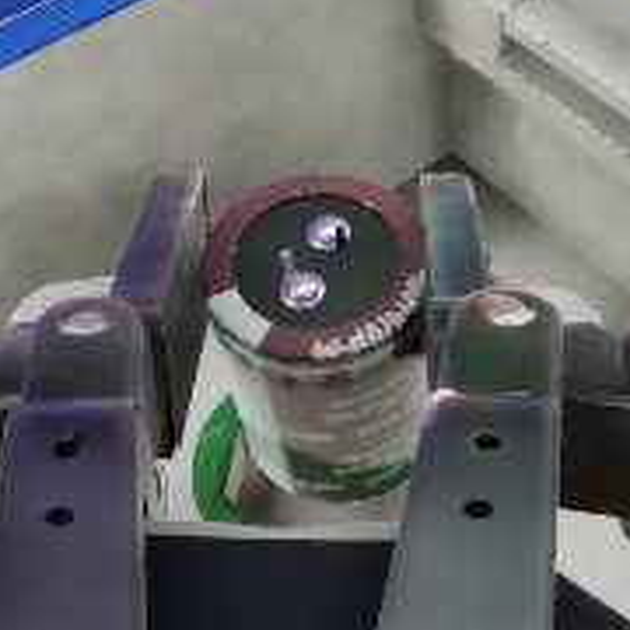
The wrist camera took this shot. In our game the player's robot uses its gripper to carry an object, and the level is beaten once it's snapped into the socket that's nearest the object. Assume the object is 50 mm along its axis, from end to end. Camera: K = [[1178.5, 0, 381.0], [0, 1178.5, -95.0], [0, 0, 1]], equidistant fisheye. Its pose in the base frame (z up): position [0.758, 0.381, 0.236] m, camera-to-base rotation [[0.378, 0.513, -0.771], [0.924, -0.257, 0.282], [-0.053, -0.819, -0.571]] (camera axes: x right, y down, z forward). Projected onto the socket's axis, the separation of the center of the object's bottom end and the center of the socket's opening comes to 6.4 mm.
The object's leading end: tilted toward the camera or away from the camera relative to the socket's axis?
away

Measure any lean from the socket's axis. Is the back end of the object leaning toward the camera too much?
Yes

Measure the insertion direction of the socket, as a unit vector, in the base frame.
[0.00, 0.00, -1.00]

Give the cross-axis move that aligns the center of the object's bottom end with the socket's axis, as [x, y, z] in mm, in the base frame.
[2.7, -4.5, 0.0]

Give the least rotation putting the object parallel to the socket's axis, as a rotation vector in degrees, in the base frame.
[-1, -2, 0]

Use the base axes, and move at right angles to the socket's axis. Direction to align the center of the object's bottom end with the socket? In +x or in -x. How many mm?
+x, 2.7 mm

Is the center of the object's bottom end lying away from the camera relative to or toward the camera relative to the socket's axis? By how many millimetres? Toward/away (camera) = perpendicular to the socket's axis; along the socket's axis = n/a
away, 3.6 mm

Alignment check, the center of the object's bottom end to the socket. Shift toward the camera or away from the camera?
toward
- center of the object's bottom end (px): (341, 423)
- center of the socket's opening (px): (325, 464)
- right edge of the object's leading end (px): (435, 406)
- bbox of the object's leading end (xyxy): [247, 344, 436, 507]
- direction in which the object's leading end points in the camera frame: [0.05, 0.80, 0.60]
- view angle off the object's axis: 28°
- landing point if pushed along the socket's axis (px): (344, 442)
